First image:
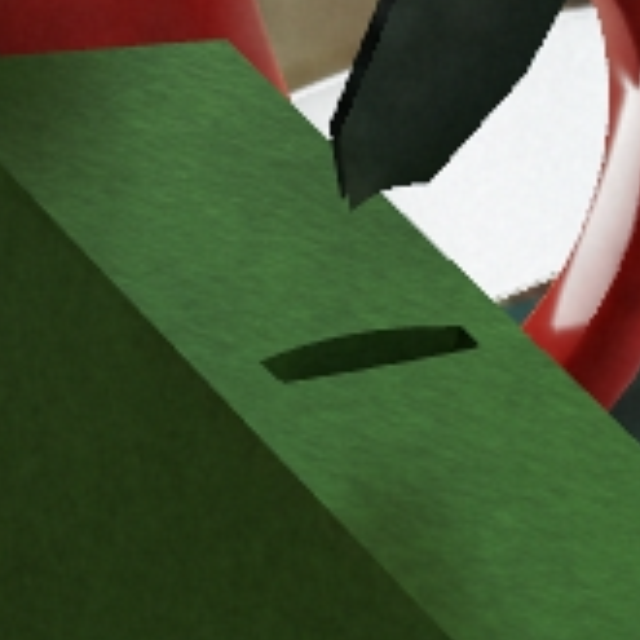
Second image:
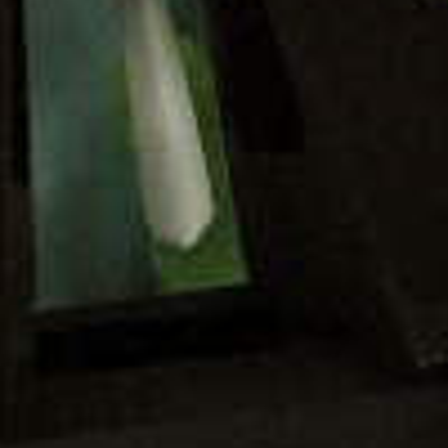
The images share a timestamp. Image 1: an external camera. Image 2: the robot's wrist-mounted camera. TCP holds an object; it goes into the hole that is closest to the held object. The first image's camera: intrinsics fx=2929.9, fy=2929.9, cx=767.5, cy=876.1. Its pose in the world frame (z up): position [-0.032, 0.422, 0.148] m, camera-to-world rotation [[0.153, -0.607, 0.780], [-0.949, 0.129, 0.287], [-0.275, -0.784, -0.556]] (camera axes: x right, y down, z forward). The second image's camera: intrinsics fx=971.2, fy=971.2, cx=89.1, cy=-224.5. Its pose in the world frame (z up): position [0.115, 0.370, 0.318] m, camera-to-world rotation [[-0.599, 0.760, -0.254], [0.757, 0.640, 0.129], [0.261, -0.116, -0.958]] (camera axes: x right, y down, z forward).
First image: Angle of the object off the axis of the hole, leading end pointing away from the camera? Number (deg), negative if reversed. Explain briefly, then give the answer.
If it were straight, the object would be seen about 61° from end-on
It's seen about 43° from end-on
Its rear end leans 61 - 43 = 18° closer to the camera, so its leading end points farther from the camera
=> 18

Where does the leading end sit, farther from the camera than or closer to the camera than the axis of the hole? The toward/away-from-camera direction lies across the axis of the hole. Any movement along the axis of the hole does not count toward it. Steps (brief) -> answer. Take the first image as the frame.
Leading end at (382, 188), hole at (369, 349)
Gap along the axis ≈ 6.3 mm
Pushed straight in, it lands at (351, 274)
Its miss has a component of 62.9 px farther from the camera
Scale that way ≈ 8.61 px/mm
Offset = 62.9 / 8.61 = 7.3 mm
=> farther

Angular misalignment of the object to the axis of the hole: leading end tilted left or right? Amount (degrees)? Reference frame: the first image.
left, 4°
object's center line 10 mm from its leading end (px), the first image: (434, 81)
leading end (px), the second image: (186, 244)
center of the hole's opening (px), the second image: (197, 213)
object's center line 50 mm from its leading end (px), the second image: (166, 139)
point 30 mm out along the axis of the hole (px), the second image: (173, 197)
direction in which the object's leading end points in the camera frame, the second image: [0.15, 0.74, 0.65]
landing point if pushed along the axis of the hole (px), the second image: (191, 246)
